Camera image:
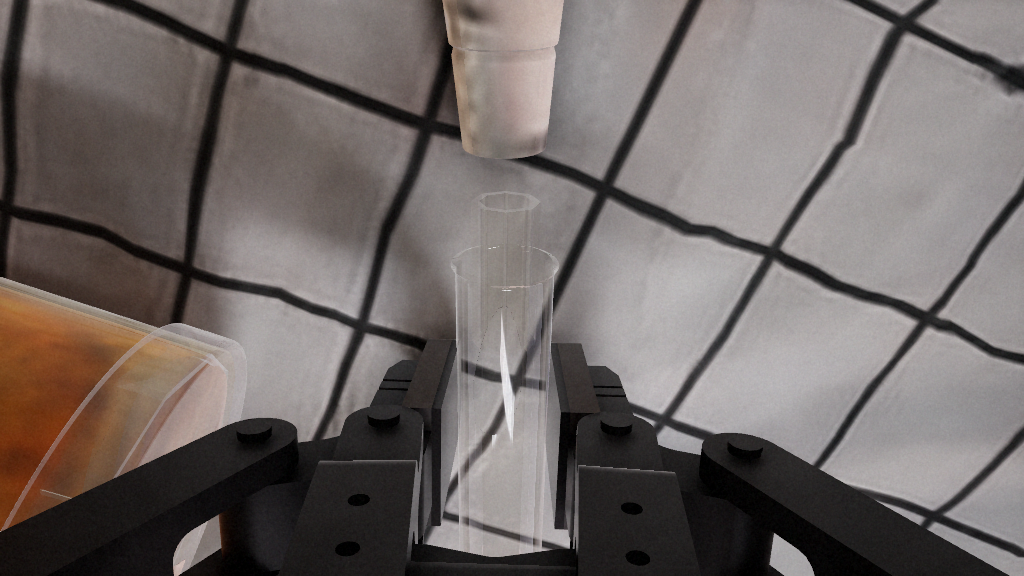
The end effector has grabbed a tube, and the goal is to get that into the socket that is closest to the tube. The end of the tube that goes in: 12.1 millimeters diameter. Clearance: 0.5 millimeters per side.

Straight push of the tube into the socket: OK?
Not yet. Move the tube 1.6 mm nearer to the camera. Then slide it straight in.
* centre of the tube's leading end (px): (506, 201)
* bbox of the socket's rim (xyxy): [466, 138, 541, 158]
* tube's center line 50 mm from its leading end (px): (502, 424)
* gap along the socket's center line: 10.5 mm
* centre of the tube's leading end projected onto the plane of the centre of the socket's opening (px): (505, 145)
